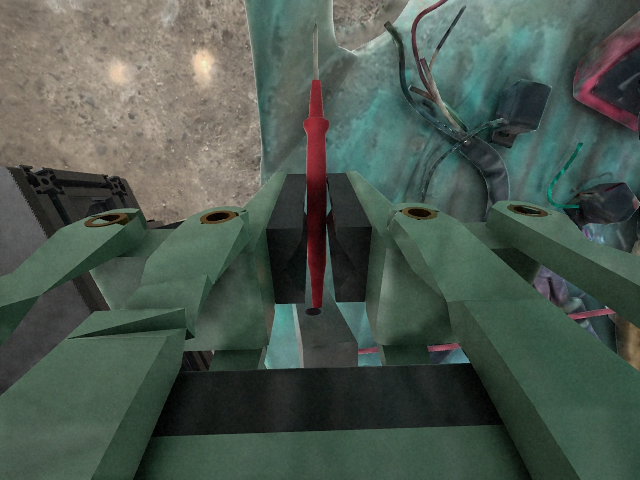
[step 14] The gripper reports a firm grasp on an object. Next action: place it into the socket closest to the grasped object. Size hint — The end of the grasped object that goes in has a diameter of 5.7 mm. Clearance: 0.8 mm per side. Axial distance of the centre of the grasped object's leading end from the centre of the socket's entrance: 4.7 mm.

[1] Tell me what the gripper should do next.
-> Tilt the object's back end 7° to the near side, pivoting on its leading end. Move the object 1.7 mm left and 5.4 mm to the far side. Then push it straight in.

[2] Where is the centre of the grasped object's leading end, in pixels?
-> [317, 306]

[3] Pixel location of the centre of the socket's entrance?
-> [313, 311]

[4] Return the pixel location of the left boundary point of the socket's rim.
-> [304, 311]

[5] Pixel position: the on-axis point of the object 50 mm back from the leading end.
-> [316, 181]

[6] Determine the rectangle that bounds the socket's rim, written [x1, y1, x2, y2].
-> [304, 307, 321, 315]

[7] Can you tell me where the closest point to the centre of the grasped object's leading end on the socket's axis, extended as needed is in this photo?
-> [312, 301]

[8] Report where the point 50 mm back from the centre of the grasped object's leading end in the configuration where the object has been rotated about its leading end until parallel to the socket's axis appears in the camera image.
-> [313, 179]

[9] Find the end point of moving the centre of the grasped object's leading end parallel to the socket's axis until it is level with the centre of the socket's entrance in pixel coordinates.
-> [317, 317]
